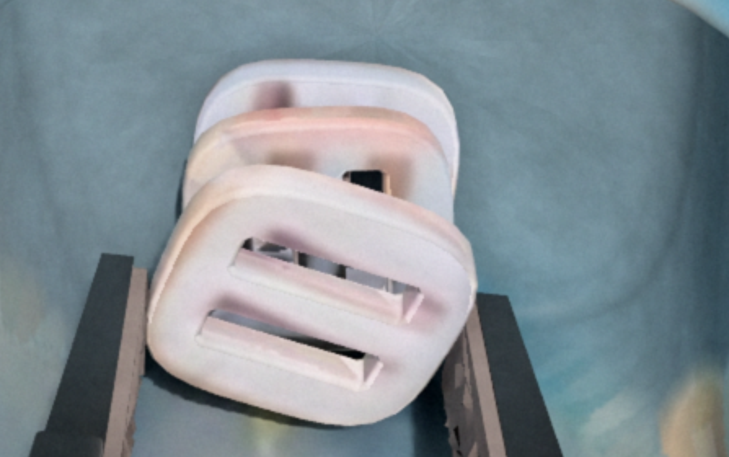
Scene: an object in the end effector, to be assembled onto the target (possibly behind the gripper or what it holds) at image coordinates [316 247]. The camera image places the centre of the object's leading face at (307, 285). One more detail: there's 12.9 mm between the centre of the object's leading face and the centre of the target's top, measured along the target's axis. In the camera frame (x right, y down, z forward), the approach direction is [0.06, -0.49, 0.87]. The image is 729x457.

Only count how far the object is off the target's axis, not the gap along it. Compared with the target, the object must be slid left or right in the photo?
Right

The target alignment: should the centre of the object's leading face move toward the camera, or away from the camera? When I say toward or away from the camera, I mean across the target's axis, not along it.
Away

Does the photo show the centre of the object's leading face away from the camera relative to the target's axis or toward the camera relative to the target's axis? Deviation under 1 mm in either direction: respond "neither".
Toward

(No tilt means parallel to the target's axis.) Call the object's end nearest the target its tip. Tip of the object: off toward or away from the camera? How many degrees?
Toward, 5°

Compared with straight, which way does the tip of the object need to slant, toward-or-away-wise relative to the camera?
Away from the camera

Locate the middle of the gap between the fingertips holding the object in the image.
(297, 326)

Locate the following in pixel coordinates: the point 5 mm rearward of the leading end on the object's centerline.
(306, 312)

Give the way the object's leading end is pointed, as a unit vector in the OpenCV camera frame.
[0.06, -0.57, 0.82]

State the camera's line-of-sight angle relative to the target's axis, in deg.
36°

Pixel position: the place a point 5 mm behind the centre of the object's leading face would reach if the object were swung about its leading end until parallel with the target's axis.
(307, 309)

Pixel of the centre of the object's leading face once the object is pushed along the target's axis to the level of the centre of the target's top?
(307, 229)

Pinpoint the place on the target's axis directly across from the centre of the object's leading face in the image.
(317, 304)
